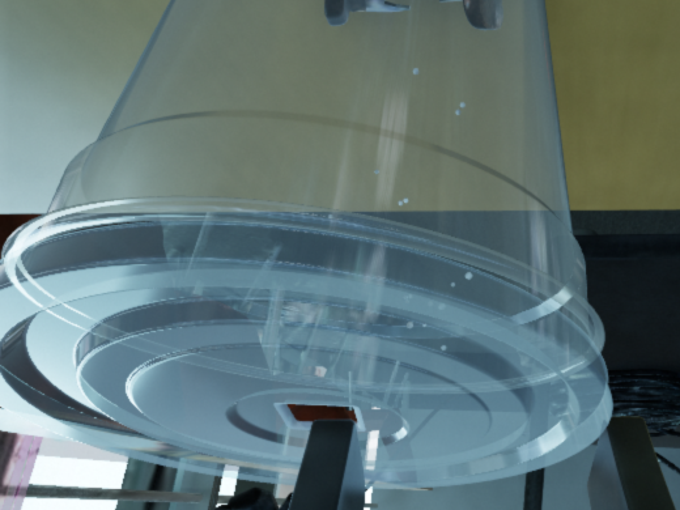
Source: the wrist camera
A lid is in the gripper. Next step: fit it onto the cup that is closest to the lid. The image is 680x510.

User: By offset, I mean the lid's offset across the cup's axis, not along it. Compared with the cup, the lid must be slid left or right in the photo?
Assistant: Right
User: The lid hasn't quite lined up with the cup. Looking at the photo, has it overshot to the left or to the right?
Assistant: It has overshot to the left.
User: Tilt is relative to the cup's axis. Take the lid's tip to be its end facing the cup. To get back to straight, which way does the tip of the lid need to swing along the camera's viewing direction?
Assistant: Toward the camera
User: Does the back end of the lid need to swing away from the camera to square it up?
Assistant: Yes
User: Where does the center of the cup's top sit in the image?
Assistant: [337, 342]
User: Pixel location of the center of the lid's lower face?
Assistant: [325, 396]
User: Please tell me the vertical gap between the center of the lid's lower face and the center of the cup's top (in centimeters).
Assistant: 1.00 cm
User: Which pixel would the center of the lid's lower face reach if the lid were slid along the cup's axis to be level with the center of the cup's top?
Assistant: [333, 342]
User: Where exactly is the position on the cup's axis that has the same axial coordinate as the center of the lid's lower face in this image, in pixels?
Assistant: [329, 396]
